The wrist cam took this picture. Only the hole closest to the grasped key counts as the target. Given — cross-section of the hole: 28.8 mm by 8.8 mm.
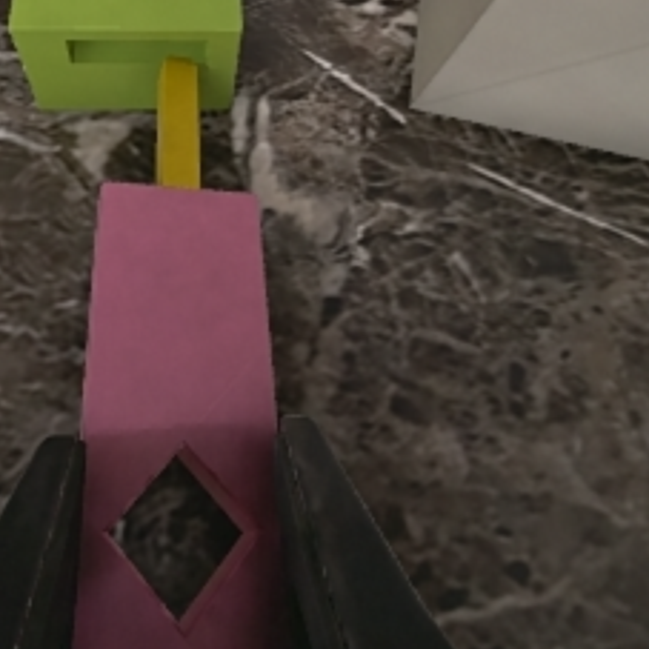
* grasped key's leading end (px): x=177, y=62
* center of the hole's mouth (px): x=138, y=52
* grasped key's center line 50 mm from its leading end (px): x=178, y=302
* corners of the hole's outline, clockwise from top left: x=65, y=40, x=208, y=40, x=207, y=63, x=71, y=63
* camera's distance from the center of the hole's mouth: 13.6 cm

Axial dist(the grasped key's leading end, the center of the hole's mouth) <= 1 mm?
yes
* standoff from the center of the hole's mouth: 0.0008 m
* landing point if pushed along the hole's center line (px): x=177, y=59

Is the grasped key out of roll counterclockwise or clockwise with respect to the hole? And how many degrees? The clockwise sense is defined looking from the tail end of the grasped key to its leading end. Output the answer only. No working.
clockwise, 11°

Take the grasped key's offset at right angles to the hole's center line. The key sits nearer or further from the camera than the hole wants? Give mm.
Further, 2.3 mm.

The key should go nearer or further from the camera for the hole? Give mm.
Nearer, 2.3 mm.

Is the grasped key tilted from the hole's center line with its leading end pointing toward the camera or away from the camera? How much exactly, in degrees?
away, 6°

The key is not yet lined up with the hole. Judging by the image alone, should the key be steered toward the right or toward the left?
Toward the left

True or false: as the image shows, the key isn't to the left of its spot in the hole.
True

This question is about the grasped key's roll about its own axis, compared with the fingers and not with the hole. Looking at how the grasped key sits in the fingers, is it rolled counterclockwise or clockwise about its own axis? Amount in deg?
clockwise, 12°
